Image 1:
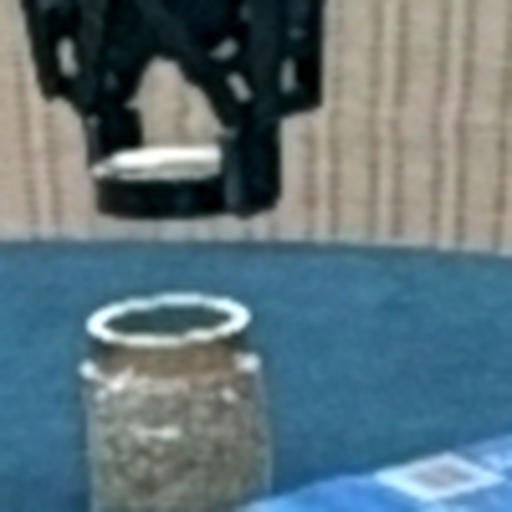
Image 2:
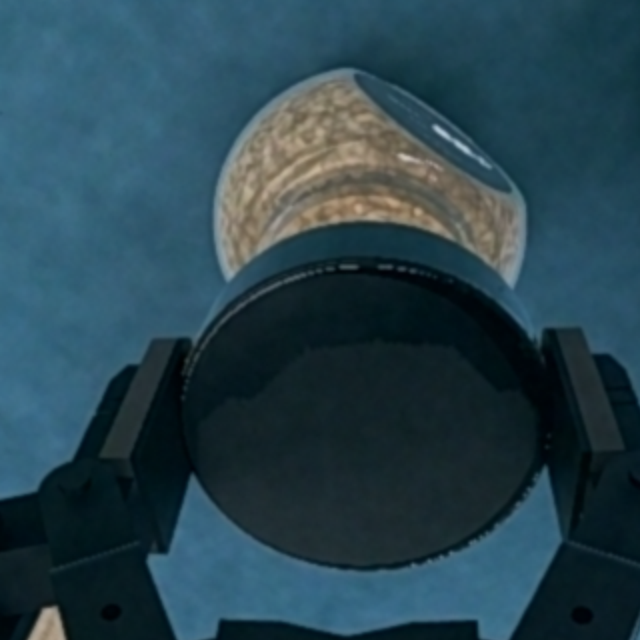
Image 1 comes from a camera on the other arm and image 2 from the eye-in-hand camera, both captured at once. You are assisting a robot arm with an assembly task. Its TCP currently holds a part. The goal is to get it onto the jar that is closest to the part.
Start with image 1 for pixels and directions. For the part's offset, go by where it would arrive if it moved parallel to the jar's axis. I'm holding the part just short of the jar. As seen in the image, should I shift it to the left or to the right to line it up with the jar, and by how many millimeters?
To the left, 6.8 mm
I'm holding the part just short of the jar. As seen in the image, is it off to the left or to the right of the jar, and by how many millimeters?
To the right, 6.8 mm
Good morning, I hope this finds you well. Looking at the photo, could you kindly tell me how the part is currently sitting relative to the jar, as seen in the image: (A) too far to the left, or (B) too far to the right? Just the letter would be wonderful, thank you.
B
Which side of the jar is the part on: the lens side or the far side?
the far side
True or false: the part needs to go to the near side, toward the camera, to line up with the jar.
True
